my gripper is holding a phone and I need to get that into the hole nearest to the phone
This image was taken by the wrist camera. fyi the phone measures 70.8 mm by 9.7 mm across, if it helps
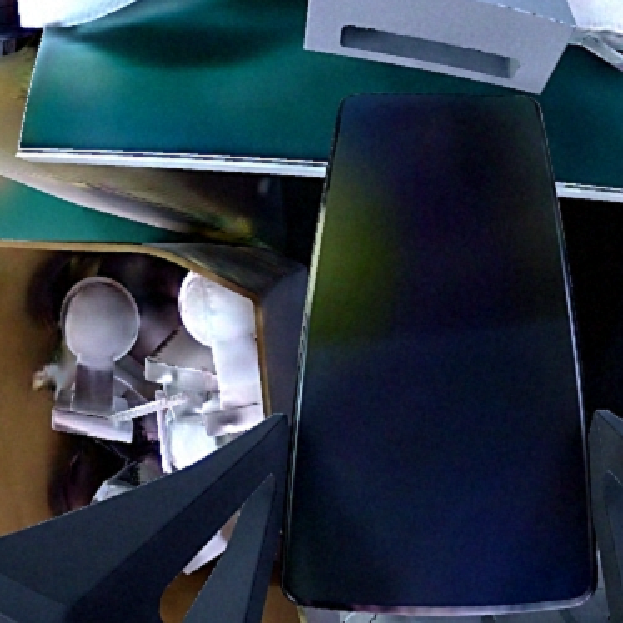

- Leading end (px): (439, 100)
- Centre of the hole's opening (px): (431, 51)
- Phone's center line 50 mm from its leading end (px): (440, 214)
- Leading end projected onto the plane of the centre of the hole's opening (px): (439, 56)
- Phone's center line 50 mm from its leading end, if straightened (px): (441, 215)
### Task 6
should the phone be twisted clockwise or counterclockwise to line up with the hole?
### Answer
clockwise
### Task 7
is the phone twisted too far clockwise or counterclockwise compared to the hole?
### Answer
counterclockwise
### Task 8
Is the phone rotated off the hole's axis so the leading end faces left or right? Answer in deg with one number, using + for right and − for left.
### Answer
0.4
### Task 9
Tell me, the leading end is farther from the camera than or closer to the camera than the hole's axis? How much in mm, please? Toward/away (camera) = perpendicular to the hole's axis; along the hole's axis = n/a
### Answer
Farther, 2.6 mm
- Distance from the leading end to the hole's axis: 3.9 mm
